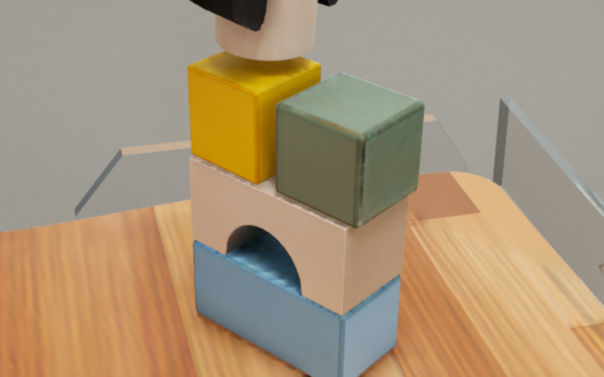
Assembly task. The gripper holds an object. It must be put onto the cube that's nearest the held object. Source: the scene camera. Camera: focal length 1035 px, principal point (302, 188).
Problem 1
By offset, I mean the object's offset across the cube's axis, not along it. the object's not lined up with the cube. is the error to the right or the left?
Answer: to the right
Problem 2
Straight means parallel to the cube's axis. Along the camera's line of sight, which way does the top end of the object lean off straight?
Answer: Toward the camera
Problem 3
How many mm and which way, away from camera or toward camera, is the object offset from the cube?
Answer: 3.1 mm away from the camera.
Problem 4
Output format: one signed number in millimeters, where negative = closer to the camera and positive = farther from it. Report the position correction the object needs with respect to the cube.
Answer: -3.1
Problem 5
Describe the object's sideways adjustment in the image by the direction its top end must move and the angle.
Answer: Left, 3°
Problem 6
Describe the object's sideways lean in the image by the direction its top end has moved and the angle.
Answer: Right, 3°
